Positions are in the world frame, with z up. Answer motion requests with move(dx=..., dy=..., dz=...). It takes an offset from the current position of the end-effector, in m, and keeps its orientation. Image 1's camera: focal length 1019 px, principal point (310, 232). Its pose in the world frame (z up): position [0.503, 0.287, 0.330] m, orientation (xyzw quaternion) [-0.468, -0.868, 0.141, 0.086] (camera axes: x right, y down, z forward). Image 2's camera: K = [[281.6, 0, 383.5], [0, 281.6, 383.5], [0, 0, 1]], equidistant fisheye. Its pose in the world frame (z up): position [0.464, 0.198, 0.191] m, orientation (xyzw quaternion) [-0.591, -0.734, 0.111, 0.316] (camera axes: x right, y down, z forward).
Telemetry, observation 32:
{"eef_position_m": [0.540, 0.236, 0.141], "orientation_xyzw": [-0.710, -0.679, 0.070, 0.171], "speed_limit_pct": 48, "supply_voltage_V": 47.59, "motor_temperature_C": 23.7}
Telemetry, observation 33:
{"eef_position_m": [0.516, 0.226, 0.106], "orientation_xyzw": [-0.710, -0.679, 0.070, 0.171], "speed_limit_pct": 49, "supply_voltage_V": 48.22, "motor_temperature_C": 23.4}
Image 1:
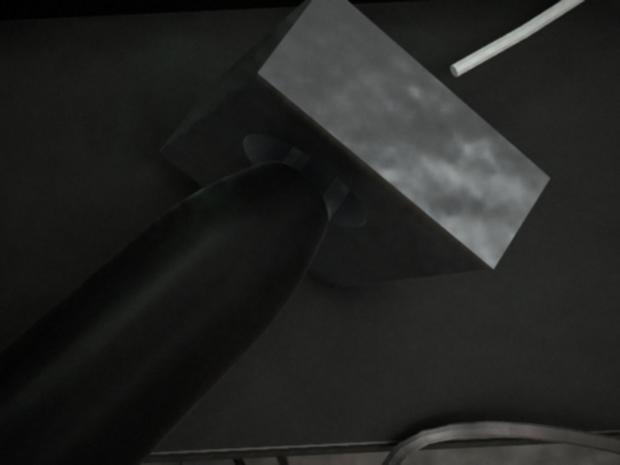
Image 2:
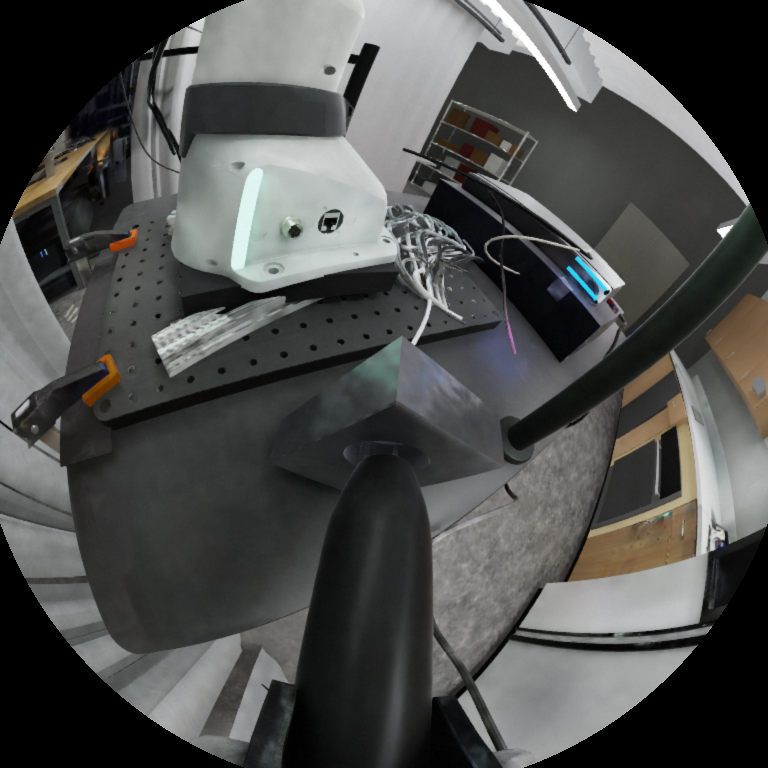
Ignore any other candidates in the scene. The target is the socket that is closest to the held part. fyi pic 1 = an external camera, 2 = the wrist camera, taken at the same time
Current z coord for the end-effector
0.106
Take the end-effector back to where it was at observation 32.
move(dx=0.024, dy=0.010, dz=0.035)
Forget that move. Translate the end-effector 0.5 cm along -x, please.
move(dx=-0.005, dy=0.000, dz=0.000)
